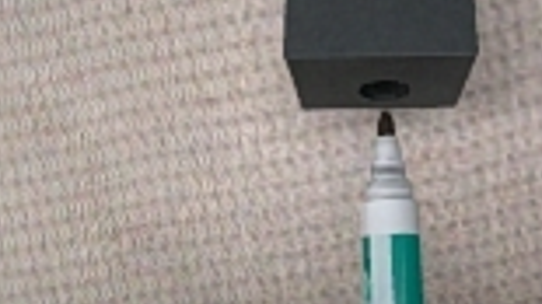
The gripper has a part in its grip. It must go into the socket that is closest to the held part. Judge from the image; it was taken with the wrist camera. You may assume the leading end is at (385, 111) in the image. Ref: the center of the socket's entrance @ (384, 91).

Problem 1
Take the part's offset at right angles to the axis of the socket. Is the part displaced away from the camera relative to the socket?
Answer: No
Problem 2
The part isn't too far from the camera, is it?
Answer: No, it isn't.
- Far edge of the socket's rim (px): (385, 100)
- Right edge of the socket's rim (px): (411, 90)
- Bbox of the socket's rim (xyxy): [358, 80, 411, 100]
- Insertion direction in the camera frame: [-0.02, -0.95, 0.31]
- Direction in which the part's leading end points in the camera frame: [-0.04, -0.96, 0.29]
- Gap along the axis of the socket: 10.7 mm
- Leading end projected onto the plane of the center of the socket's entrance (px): (384, 77)
